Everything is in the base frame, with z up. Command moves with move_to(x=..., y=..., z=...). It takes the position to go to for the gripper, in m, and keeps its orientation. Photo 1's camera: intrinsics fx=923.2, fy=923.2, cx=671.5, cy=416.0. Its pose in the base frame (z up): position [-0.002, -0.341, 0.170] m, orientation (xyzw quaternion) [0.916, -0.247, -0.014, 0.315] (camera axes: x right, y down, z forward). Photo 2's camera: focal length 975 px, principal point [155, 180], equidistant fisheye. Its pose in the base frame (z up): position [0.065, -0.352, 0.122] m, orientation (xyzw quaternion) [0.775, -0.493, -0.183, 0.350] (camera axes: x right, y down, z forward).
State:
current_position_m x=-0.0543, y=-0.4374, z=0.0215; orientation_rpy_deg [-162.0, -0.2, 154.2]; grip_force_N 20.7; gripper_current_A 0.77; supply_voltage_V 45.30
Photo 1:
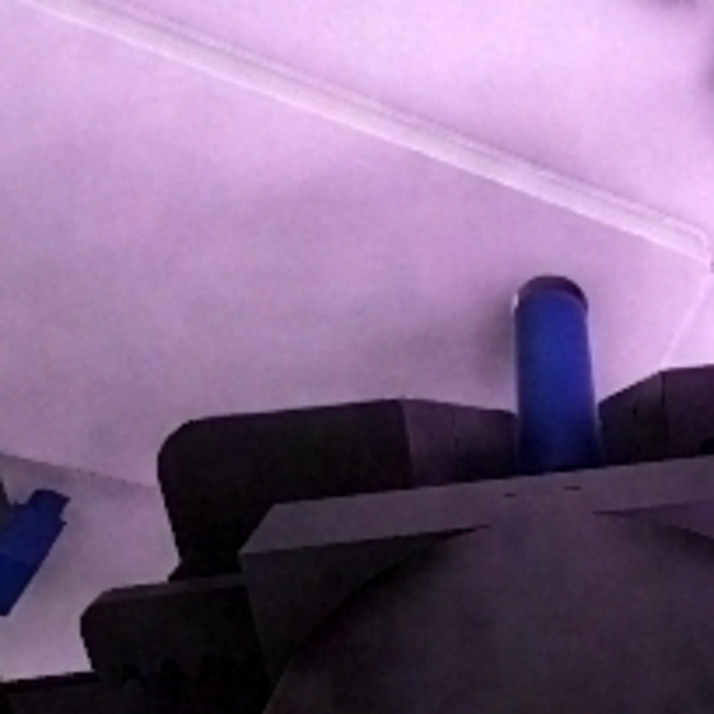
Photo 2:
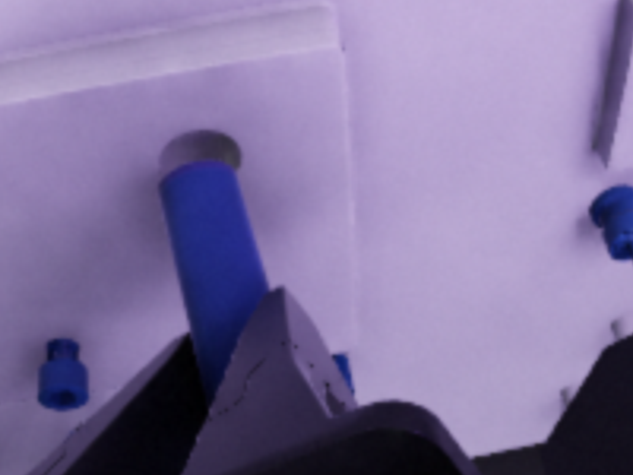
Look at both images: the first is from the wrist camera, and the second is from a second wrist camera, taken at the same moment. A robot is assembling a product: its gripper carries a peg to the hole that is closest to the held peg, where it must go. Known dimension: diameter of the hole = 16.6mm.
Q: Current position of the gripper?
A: x=-0.0543, y=-0.4374, z=0.0215

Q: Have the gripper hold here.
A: move_to(x=-0.0543, y=-0.4374, z=0.0215)

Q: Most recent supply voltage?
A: 45.30 V
